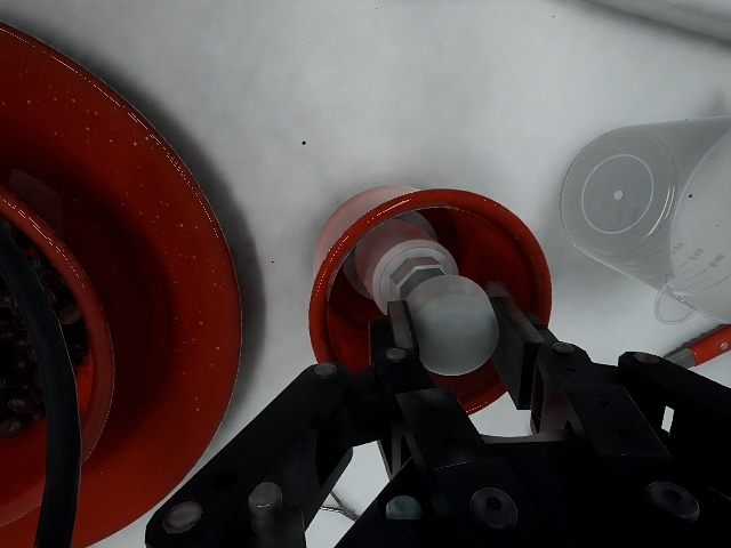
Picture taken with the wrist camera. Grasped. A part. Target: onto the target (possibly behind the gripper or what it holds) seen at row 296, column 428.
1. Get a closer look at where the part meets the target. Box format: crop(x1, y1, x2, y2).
crop(360, 210, 510, 360)
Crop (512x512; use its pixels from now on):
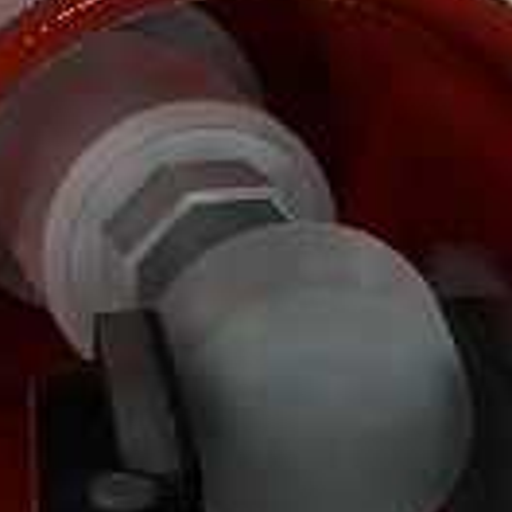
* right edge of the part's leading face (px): [446, 367]
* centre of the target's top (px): [233, 294]
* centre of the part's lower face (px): [292, 367]
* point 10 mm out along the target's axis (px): [260, 325]
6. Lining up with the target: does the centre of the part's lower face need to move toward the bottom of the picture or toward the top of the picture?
up
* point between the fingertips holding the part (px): [289, 392]
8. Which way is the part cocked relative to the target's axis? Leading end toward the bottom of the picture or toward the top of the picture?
up
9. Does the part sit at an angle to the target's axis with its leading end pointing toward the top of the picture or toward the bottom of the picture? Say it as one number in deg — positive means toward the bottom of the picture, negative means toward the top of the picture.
-4
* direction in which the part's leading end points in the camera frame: [-0.03, -0.35, 0.94]
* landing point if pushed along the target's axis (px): [244, 313]
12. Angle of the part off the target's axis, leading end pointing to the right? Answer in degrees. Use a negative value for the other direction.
8
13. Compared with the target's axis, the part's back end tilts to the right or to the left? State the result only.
left
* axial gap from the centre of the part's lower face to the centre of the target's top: 17 mm
